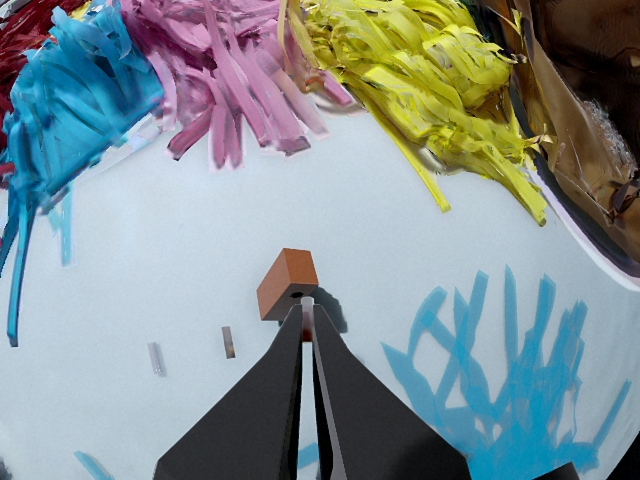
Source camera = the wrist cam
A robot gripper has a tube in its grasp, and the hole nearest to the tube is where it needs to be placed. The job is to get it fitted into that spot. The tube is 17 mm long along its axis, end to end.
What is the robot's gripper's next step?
Tilt the tube's rear end 12 degrees right, pivoting on its leading end. Move the tube 4 mm left and 5 mm away from the camera. Then guide it straight in.
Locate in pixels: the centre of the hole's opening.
[296, 295]
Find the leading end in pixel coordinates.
[307, 299]
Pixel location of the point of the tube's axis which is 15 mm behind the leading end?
[307, 336]
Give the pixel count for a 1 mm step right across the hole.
2.5
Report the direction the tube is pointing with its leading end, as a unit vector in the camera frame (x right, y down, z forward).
[-0.02, -0.81, 0.59]
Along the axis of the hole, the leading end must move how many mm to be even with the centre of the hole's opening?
5 mm
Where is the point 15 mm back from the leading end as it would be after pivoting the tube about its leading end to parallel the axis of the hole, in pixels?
[316, 335]
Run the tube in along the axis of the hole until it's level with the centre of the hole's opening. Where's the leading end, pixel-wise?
[304, 287]
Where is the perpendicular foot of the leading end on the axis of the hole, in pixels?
[299, 306]
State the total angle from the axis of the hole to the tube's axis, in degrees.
12 degrees
